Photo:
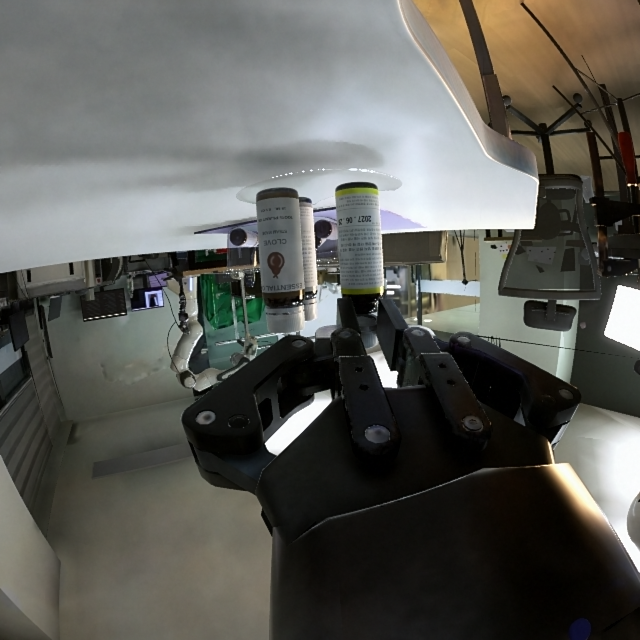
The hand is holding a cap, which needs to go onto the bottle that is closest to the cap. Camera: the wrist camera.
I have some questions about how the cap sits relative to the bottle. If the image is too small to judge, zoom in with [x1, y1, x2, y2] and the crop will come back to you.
[320, 260, 420, 360]
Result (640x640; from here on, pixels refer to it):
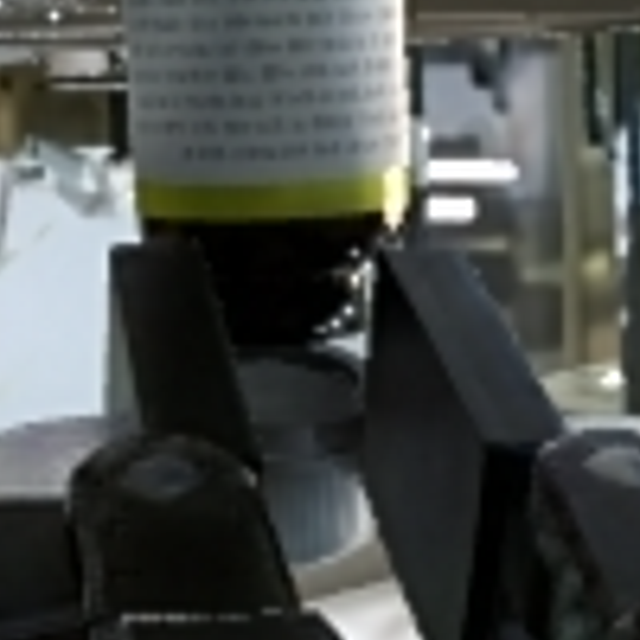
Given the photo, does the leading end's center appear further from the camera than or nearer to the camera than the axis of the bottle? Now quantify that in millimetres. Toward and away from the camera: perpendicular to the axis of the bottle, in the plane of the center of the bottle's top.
Can't tell exactly from this view: somewhere between 12.0 mm nearer and 2.0 mm further. I'd look again from closer, or from another side.
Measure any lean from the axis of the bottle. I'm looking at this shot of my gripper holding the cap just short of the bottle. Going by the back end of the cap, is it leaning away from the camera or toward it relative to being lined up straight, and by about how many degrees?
Away from the camera, 11°
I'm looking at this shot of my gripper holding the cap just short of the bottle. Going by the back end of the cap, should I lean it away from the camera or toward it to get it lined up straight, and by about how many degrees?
Toward the camera, 11°
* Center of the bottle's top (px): (277, 330)
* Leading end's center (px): (266, 375)
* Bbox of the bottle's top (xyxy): [185, 314, 369, 346]
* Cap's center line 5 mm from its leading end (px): (262, 428)
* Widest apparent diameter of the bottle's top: 183 px
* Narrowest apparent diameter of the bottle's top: 31 px
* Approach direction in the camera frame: [-0.06, -0.98, -0.19]
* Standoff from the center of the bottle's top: 3.8 mm
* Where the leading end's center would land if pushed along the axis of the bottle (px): (264, 332)
